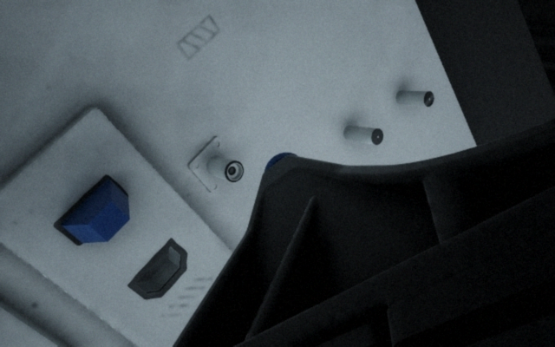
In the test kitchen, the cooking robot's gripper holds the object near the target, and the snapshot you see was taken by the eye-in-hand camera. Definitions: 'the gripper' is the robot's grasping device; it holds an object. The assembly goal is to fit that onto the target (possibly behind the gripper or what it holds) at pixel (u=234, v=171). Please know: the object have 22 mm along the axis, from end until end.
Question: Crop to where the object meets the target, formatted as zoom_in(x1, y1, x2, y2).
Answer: zoom_in(200, 90, 310, 200)
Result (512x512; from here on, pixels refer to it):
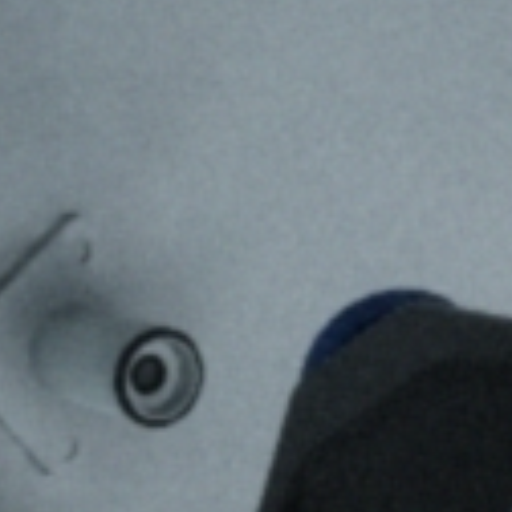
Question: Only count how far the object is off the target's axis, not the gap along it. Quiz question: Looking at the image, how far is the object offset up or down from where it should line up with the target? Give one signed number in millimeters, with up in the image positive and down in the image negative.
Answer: +5.0 mm
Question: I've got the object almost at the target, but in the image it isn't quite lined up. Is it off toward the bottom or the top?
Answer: top
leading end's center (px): x=391, y=378
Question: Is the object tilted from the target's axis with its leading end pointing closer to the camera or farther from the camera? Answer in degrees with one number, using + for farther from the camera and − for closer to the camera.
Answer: 12
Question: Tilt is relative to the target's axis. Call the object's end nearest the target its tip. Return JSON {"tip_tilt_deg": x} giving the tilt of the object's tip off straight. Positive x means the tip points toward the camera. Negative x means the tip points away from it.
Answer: {"tip_tilt_deg": -12}
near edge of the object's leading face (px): x=306, y=346
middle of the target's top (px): x=162, y=378
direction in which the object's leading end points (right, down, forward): [-0.30, -0.38, 0.87]
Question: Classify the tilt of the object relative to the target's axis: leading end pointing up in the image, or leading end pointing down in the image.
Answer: up
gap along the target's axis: 28.5 mm
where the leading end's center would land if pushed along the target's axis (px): x=185, y=321
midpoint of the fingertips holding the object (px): x=438, y=397
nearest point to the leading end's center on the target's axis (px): x=365, y=443
